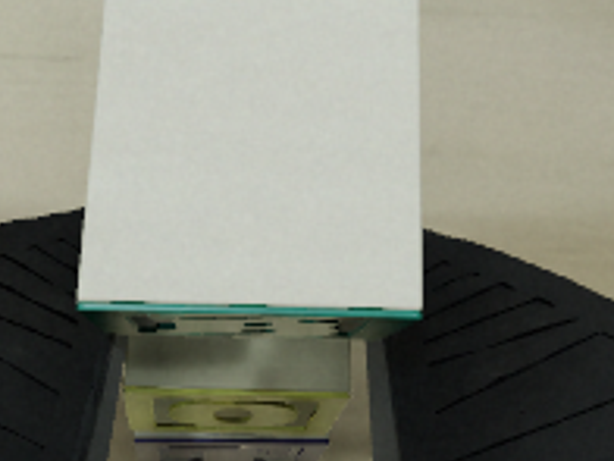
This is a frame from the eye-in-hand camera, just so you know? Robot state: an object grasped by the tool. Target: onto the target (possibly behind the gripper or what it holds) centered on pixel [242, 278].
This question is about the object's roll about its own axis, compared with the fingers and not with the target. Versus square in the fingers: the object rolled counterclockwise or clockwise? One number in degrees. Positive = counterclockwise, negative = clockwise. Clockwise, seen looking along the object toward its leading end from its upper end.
1.2

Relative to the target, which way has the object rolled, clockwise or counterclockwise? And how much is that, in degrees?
counterclockwise, 0.3°

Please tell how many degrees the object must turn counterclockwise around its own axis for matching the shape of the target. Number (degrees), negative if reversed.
-0.3

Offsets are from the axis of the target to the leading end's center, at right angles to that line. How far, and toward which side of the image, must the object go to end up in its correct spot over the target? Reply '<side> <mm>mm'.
right 0.7mm

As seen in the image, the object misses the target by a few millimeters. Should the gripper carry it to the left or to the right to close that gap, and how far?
To the right, 0.7 mm

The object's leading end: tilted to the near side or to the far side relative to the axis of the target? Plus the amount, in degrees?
far side, 9.5°

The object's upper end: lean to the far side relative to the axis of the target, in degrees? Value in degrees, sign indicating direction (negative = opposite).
-9.5

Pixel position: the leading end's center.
(249, 195)

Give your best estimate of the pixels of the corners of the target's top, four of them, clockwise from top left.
(141, 166), (351, 175), (351, 399), (120, 393)

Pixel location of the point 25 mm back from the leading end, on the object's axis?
(257, 147)

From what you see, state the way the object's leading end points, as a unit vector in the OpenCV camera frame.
[-0.09, 0.36, 0.93]

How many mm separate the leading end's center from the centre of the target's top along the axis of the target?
32.5 mm

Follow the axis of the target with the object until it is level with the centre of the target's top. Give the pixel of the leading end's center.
(237, 277)

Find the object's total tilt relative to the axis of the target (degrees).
9.5°
